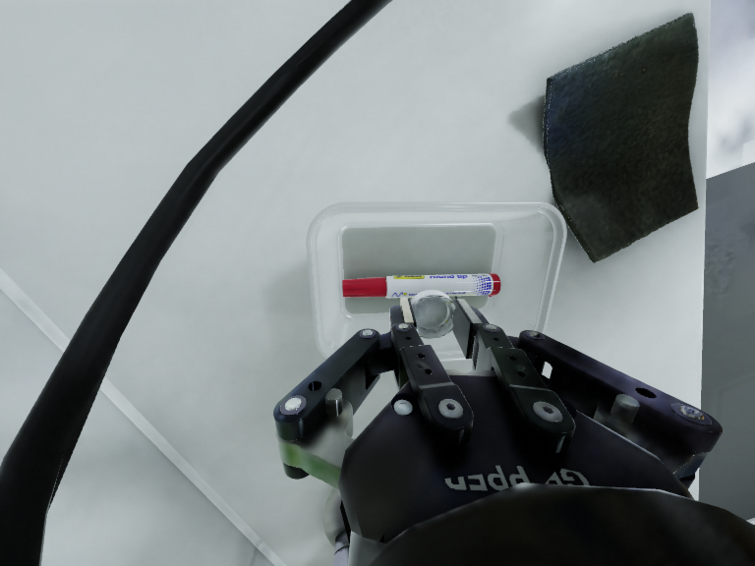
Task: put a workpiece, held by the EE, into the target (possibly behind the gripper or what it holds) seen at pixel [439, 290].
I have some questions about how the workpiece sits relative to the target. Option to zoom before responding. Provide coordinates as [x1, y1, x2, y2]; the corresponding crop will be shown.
[190, 60, 610, 480]
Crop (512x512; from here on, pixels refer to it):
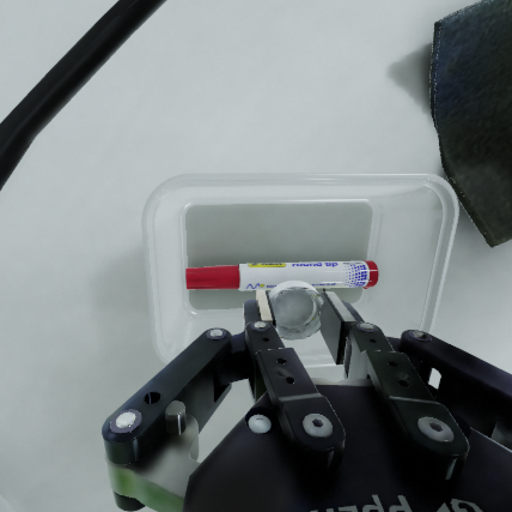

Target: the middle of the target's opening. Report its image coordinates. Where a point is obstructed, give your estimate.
(303, 281)

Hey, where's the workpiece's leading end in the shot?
(292, 306)

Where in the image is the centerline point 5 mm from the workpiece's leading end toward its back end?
(294, 310)

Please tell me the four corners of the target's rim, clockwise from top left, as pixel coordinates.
(144, 180), (462, 178), (424, 357), (160, 373)

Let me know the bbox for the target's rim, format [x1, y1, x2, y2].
[144, 178, 462, 373]

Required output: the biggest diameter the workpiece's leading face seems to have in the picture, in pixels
57

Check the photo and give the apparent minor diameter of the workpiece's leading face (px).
50

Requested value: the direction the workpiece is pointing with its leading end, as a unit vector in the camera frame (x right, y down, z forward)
[0.03, -0.33, 0.94]

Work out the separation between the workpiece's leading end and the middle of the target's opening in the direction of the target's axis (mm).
4

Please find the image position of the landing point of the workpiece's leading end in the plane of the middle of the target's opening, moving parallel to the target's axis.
(290, 303)

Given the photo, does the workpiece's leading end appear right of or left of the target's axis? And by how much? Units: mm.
7 mm left

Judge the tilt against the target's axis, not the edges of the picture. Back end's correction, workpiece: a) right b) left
a

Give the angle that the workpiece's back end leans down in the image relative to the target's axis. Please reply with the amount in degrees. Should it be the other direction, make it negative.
2

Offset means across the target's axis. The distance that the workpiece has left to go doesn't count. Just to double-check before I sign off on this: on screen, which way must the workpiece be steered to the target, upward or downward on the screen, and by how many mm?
Upward, 13 mm

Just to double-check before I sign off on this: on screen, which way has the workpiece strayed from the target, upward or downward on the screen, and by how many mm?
Downward, 13 mm
